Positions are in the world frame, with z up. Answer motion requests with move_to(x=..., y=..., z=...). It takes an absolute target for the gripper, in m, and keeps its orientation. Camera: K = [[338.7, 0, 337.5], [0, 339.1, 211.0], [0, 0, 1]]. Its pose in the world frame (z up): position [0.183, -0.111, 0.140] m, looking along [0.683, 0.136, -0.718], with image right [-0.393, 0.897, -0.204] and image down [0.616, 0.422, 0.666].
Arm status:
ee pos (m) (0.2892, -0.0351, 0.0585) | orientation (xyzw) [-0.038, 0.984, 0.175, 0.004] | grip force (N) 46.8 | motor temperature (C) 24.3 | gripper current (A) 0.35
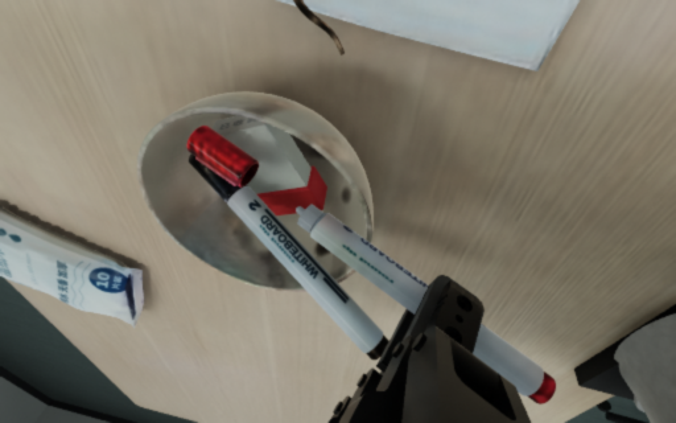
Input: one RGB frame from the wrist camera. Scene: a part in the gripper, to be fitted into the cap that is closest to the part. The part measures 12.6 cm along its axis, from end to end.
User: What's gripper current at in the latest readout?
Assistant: 0.35 A
